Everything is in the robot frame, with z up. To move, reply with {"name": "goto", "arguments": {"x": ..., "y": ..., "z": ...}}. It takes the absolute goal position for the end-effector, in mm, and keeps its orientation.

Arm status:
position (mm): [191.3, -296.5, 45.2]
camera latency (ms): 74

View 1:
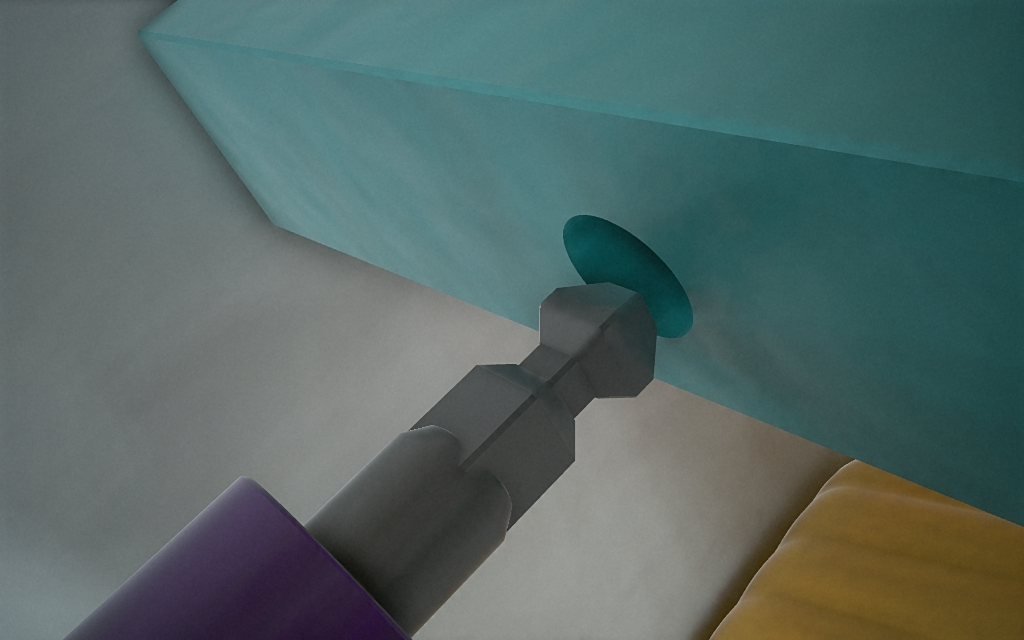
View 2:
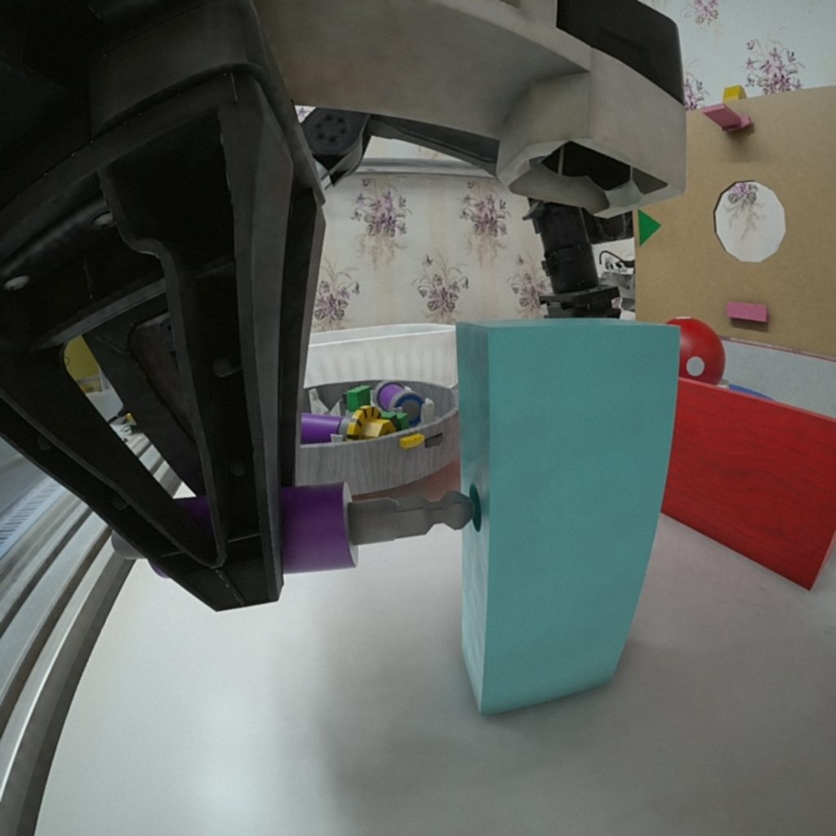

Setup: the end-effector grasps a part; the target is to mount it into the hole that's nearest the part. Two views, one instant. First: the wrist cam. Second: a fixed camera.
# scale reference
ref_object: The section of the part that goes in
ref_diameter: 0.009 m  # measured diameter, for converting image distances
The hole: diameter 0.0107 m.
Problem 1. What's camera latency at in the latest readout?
74 ms
